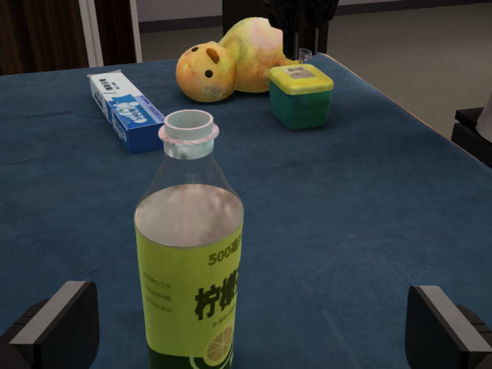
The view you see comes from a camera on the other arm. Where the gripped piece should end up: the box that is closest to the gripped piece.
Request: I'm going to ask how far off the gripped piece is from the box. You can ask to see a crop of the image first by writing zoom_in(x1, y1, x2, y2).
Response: zoom_in(240, 10, 340, 110)
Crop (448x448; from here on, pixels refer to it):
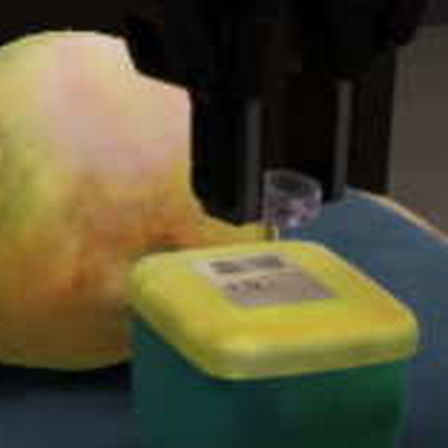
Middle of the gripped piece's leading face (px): [272, 210]
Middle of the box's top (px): [269, 281]
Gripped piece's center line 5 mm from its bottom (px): [274, 194]
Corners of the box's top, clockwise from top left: [140, 254], [308, 236], [405, 309], [226, 330]
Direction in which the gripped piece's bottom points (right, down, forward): [-0.02, 0.82, 0.58]
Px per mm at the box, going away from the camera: 1.1
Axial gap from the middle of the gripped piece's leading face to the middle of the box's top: 23.3 mm
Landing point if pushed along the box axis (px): [268, 283]
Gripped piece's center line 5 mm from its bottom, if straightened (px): [273, 194]

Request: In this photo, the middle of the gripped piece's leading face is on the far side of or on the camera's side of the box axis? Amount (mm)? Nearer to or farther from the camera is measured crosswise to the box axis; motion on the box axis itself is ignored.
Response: Hard to tell from this view: probably between 10.0 mm to the camera's side and 2.0 mm to the far side. A closer look or another angle would help.
